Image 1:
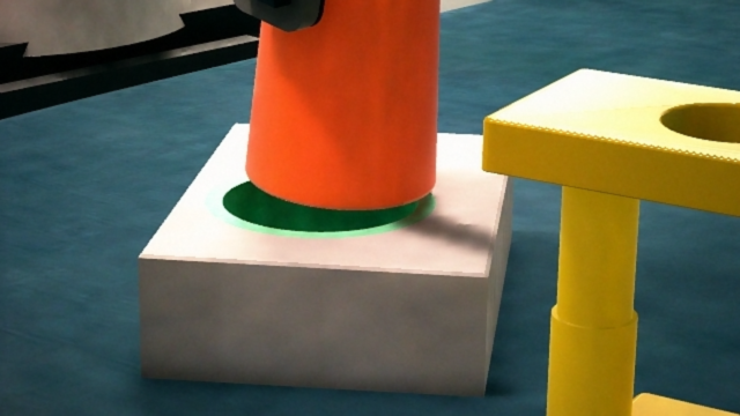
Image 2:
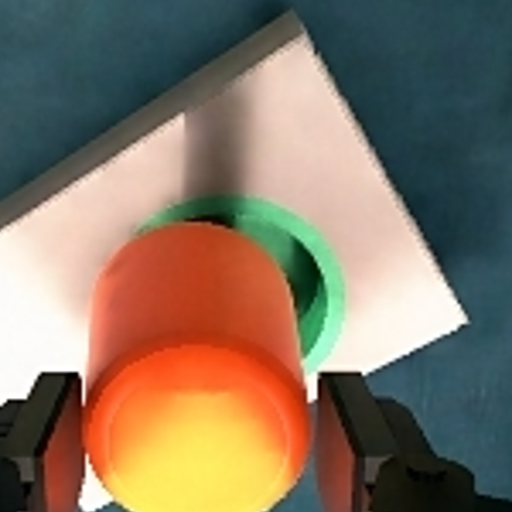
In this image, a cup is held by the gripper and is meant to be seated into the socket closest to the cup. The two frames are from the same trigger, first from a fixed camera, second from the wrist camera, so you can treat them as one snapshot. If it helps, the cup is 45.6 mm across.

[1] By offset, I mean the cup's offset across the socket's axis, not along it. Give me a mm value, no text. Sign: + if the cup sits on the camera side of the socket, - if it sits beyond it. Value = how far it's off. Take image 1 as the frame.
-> -5.9
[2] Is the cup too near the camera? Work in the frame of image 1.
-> No
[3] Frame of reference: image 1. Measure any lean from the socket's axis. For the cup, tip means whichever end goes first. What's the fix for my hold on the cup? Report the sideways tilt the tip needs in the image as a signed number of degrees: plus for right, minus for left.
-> 3°
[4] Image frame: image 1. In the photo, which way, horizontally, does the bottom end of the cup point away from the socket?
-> Left
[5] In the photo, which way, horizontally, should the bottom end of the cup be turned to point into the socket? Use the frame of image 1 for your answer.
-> Right
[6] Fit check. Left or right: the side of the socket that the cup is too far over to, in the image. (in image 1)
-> Right
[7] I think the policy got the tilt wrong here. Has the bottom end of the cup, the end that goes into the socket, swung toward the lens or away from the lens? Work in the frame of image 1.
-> away
